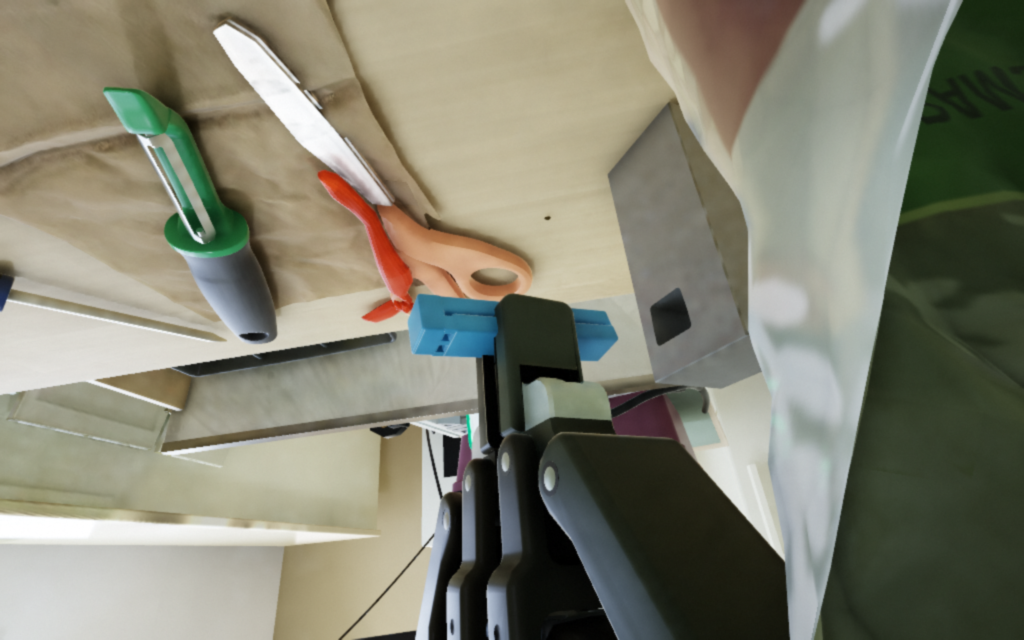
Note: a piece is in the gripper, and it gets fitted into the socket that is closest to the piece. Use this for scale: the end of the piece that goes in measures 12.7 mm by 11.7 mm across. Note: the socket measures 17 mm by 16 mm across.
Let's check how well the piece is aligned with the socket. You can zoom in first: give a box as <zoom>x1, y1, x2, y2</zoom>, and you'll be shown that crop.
<zoom>410, 110, 790, 490</zoom>
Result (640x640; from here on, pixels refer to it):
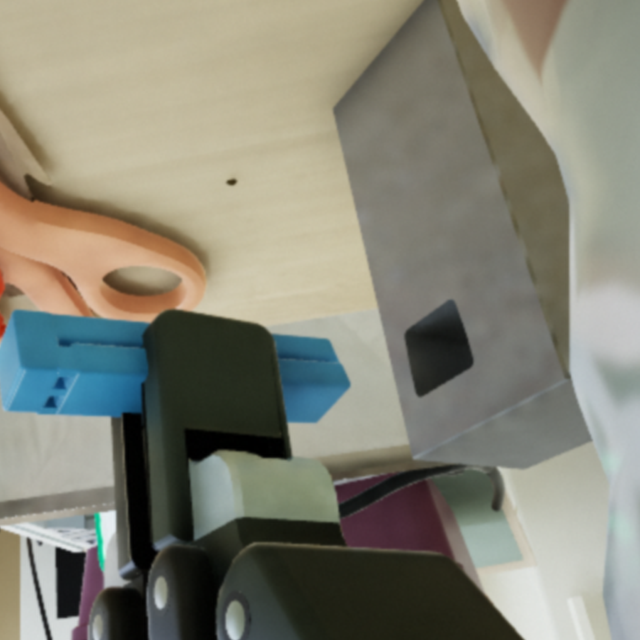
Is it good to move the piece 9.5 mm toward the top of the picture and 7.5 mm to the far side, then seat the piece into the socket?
Not yet. Swing the piece's back end 4° toward the top of the picture and 3° to the far side, pivoting on its leading end. Twist it 12° clockwise, as seen from its back end. Then make that move, and push it straight in.
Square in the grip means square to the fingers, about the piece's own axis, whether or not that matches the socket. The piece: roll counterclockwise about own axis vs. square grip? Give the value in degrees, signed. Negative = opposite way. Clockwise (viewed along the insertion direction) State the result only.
11
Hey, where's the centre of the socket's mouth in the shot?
[436, 348]
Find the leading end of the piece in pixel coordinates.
[327, 380]
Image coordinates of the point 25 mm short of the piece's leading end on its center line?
[209, 375]
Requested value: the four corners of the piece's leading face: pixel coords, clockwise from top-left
[334, 335], [357, 386], [320, 425], [300, 376]
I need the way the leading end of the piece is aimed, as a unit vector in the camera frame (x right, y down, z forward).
[0.89, 0.06, 0.45]
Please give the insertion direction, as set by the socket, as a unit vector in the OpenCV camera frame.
[0.91, 0.12, 0.40]
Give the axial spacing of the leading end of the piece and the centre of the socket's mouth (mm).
30.9
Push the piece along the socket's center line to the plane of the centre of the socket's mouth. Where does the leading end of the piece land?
[454, 398]
